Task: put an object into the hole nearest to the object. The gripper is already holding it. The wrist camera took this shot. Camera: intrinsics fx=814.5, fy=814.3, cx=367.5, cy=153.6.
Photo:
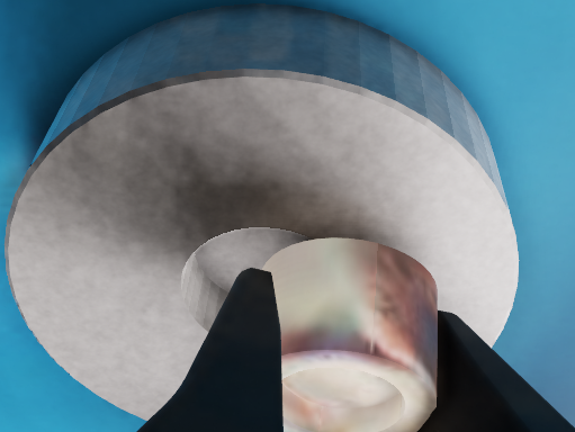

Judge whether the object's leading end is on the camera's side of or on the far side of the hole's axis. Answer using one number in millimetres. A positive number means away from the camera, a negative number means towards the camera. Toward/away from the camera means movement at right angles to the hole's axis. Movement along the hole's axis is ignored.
-6.4

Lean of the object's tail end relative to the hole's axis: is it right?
no

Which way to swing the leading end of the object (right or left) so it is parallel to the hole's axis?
left

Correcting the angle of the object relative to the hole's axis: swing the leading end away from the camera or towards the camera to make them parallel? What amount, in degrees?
away, 13°

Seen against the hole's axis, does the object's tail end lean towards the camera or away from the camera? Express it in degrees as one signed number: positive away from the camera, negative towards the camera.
13

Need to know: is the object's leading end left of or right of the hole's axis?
right

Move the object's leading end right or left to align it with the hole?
left

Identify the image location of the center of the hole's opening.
(266, 292)

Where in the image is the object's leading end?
(348, 290)

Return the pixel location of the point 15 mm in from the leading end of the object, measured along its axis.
(338, 406)

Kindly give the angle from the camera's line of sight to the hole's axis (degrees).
45°

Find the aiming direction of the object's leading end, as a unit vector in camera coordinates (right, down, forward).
[0.06, -0.74, 0.67]

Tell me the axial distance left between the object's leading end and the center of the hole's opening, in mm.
5.6 mm

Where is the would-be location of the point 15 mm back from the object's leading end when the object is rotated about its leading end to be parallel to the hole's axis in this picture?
(349, 390)

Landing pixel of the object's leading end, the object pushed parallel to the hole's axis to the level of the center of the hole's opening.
(347, 259)

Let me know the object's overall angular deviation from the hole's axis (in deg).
13°
